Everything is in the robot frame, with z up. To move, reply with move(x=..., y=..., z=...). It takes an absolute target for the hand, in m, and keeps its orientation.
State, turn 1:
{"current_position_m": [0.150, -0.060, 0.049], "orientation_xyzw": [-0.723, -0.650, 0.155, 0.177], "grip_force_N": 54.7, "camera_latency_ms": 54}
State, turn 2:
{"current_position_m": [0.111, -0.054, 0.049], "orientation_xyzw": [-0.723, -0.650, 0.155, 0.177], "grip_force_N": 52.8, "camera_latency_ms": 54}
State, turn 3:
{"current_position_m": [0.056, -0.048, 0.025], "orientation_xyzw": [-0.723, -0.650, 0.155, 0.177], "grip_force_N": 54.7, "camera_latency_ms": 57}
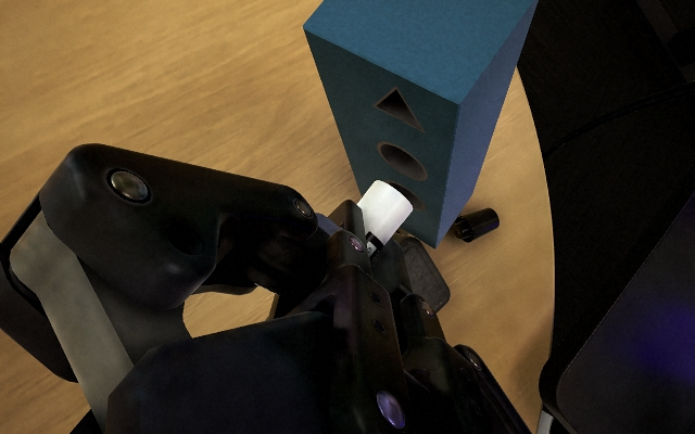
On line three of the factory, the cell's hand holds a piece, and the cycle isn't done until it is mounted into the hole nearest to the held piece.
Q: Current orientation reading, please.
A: [-0.723, -0.650, 0.155, 0.177]
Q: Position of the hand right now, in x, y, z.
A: [0.056, -0.048, 0.025]
